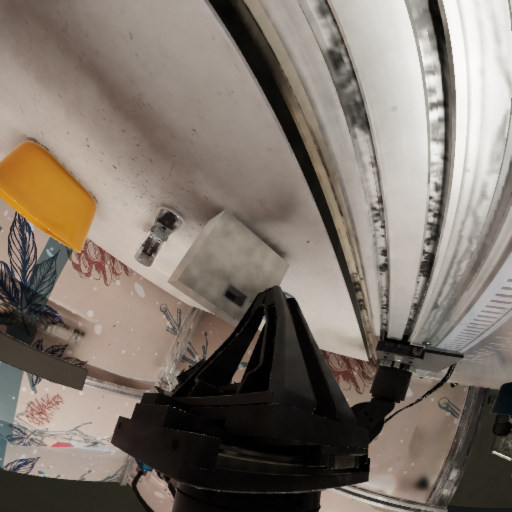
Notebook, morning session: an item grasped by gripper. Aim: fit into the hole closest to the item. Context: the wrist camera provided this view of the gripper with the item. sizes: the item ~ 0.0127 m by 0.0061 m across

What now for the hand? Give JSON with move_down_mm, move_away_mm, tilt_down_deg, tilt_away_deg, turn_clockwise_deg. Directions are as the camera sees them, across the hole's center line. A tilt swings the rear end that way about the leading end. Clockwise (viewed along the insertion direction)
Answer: {"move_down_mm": -3.1, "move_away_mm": -7.9, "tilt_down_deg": 6, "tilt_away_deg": -8, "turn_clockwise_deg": 6}
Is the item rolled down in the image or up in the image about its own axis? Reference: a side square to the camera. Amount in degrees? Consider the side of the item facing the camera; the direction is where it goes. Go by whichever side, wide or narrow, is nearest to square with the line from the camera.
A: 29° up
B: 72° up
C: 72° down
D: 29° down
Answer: A
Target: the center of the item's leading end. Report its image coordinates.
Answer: [256, 301]
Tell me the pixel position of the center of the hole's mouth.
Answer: [235, 296]
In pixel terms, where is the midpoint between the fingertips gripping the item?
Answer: [276, 298]
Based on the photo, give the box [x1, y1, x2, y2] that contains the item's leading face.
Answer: [248, 293, 265, 310]
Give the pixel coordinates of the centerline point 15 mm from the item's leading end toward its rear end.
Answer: [273, 300]
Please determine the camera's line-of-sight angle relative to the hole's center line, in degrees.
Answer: 28
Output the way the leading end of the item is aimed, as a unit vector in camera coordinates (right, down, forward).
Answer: [-0.64, 0.20, 0.74]
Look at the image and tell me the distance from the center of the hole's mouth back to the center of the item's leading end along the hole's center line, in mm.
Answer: 14.4
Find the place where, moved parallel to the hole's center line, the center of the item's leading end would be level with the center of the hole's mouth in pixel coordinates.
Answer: [245, 301]
